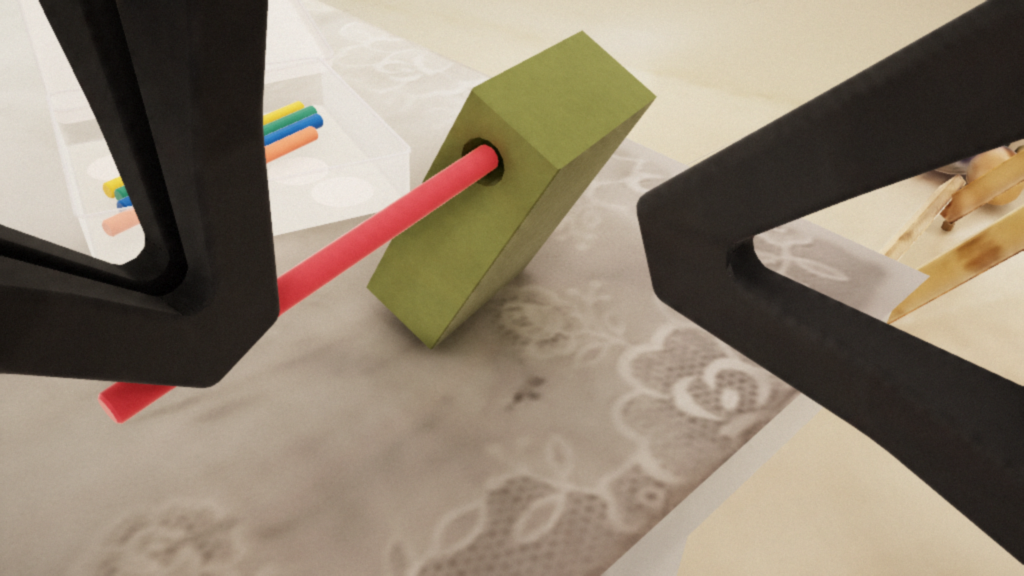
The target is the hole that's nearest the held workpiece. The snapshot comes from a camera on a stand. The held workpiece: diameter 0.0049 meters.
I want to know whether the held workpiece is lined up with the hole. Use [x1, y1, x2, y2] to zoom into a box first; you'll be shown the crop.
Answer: [400, 90, 580, 270]
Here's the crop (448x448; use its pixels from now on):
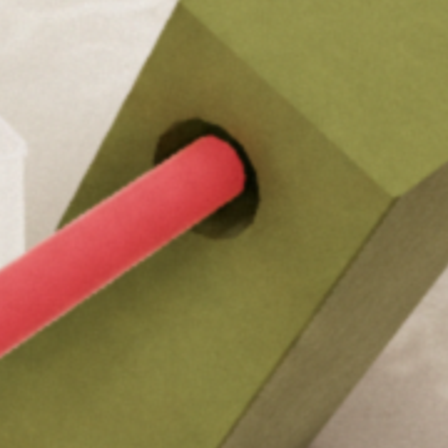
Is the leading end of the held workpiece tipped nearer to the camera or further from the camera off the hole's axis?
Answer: Nearer
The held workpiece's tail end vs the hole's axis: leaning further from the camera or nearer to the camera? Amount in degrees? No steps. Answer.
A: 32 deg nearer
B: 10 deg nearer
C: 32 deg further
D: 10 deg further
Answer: D
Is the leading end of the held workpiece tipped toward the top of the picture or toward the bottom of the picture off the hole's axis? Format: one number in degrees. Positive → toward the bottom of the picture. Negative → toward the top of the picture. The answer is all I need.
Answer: -1
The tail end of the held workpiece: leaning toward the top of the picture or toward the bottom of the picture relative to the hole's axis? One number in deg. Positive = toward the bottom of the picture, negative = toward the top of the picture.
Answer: 1
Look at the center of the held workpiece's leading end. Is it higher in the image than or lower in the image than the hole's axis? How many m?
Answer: Higher, 0.0003 m
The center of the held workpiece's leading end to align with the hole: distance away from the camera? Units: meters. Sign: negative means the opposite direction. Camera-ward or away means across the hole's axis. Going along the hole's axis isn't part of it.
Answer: 0.0029
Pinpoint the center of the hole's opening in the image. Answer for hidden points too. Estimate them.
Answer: [205, 180]
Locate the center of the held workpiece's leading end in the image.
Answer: [223, 164]
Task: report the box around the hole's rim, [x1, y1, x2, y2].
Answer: [153, 118, 259, 239]
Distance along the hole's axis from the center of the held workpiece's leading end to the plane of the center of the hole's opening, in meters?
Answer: 0.0006 m
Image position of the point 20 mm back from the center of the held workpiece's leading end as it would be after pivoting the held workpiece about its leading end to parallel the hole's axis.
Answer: [52, 274]
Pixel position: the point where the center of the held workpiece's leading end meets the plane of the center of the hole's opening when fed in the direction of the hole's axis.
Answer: [227, 160]
